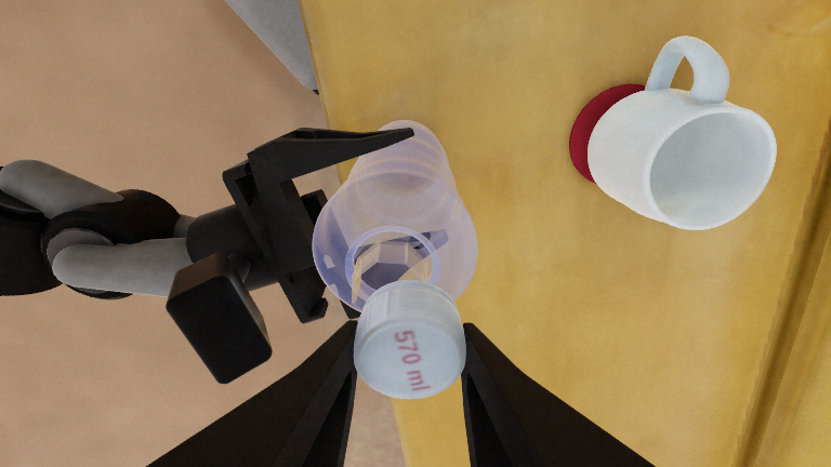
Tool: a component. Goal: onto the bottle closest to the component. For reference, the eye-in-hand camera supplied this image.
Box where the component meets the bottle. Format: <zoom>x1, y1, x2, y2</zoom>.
<zoom>300, 230, 510, 440</zoom>
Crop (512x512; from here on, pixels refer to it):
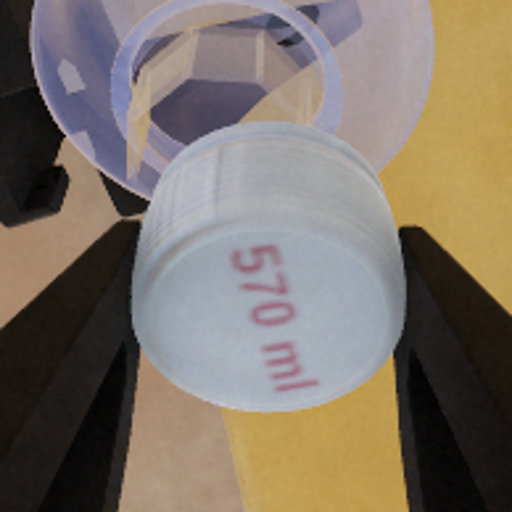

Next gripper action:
Swing the component's tail end 4 degrees towards the camera, pivoting on its leading end. Shift the component 7.5 mm left and 4.6 mm towards the camera. Then push it straight on.

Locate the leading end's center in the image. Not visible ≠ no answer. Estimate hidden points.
(269, 217)

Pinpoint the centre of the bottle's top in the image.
(219, 154)

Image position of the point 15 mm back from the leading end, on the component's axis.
(268, 299)

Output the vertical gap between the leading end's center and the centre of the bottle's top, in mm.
7.9 mm

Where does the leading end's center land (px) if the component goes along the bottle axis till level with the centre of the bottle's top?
(269, 184)

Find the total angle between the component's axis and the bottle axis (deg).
4 degrees
